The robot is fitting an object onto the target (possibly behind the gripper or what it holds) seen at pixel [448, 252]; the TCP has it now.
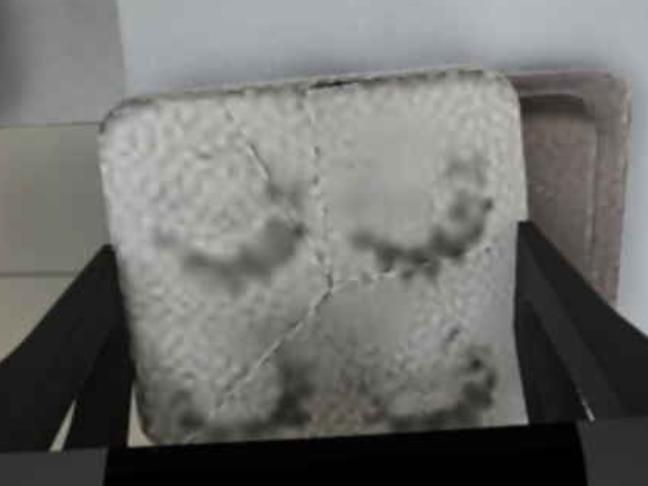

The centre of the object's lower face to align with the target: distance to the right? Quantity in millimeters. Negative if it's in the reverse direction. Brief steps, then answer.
Leading end at x=325, y=274, target at x=448, y=252
Gap along the axis ≈ 18.3 mm
Pushed straight on, it lands at x=332, y=250
Its miss has a component of 116.2 px to the left
Scale that way ≈ 4.46 px/mm
Offset = 116.2 / 4.46 = 26.1 mm
Final answer: 26.1

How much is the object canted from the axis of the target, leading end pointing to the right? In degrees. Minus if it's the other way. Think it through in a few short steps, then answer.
Leading end at x=325, y=274
10 mm back along its center line: x=325, y=289
If it were straight, that would be at x=321, y=289
The difference has a component of 4.1 px to the right
At about 5.24 px/mm, that's 4.1 / 5.24 = 0.8 mm
Its rear end leans asin(0.8 / 10) = 5° that way, so its leading end points to the left
Final answer: -5

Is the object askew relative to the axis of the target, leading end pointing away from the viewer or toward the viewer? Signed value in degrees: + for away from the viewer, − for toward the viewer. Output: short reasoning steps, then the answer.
If it were straight, the object would be seen about 18° from end-on
It's seen about 17° from end-on
Its rear end leans 18 - 17 = 1° toward the viewer, so its leading end points away from the viewer
Final answer: 1

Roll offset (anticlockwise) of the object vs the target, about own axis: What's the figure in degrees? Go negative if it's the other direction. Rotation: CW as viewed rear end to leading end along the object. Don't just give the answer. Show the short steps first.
Across its leading end, its midline runs from x=125, y=293 to x=521, y=255
Matched to the target, that would run from x=123, y=281 to x=521, y=267
So it's rolled about 4° anticlockwise
Final answer: 4
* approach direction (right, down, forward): [0.01, -0.32, 0.95]
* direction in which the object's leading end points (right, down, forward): [-0.07, -0.32, 0.95]
